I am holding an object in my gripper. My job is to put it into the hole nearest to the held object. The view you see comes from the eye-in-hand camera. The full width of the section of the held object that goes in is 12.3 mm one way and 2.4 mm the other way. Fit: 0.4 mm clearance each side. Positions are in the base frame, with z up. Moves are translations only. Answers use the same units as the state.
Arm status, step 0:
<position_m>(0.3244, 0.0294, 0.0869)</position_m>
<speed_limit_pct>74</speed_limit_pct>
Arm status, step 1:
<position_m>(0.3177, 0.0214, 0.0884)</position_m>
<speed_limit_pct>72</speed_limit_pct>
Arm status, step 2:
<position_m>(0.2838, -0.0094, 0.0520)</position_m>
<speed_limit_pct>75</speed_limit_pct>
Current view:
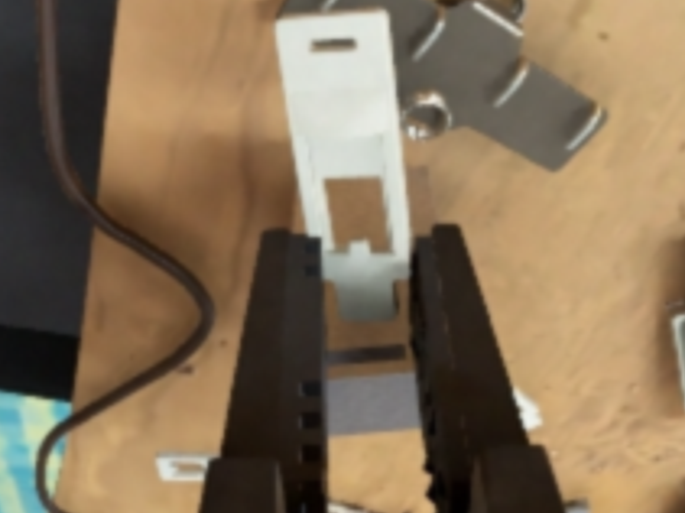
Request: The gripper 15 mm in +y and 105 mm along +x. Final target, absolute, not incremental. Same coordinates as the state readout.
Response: (0.3888, 0.0056, 0.0520)
